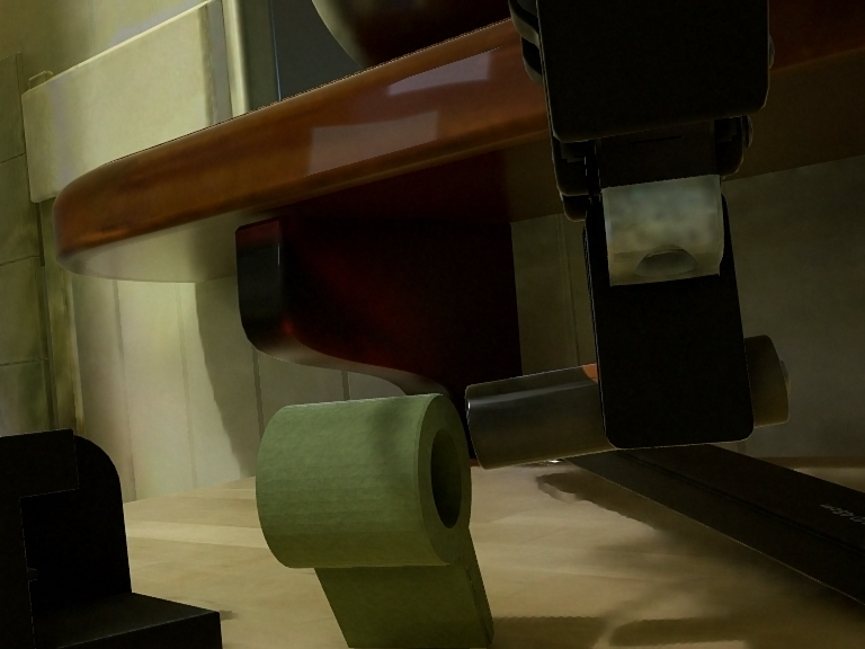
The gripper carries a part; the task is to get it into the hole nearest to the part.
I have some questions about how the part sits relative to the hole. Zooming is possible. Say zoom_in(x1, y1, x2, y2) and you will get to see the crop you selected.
zoom_in(380, 260, 710, 590)
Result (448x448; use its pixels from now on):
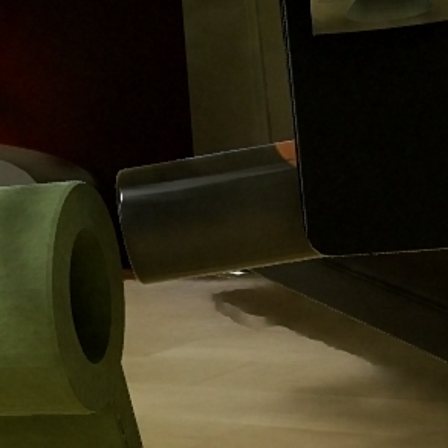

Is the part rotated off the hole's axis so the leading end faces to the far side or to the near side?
Near side

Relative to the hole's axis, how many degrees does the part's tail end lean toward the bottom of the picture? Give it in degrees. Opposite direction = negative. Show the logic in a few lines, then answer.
Leading end at (124, 229)
20 mm back along its center line: (287, 196)
If it were straight, that would be at (288, 217)
The difference has a component of 22.2 px toward the top of the picture
At about 8.54 px/mm, that's 22.2 / 8.54 = 2.6 mm
Its tail end leans asin(2.6 / 20) = 7° that way, so its leading end points toward the bottom of the picture
So: -7
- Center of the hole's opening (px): (91, 295)
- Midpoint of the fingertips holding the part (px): (396, 240)
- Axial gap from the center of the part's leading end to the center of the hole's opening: 4.8 mm
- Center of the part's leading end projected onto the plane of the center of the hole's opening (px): (87, 231)
